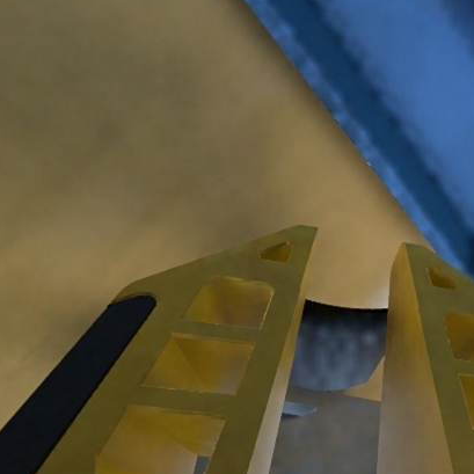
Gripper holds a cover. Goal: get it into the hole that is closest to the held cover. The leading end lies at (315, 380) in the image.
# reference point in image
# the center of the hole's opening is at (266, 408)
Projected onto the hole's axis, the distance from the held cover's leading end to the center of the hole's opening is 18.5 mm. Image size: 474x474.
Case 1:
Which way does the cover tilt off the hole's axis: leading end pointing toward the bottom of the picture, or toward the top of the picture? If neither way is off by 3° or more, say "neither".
neither
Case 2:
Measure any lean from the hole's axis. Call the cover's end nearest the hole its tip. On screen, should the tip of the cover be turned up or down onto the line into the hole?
up
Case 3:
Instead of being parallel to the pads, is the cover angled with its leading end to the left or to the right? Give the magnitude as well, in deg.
left, 1°
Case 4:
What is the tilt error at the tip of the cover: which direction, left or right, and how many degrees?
Right, 9°
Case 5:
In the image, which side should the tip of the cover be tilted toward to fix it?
Left
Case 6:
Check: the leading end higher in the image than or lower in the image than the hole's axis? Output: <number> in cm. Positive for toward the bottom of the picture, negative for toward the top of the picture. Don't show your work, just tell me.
-0.64
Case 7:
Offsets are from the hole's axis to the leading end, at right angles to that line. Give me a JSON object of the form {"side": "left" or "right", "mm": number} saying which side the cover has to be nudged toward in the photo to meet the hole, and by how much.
{"side": "left", "mm": 13.2}
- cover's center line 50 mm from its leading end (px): (333, 319)
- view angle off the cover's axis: 17°
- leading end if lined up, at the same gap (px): (274, 396)
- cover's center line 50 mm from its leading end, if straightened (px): (363, 329)
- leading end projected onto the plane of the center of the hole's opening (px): (303, 392)
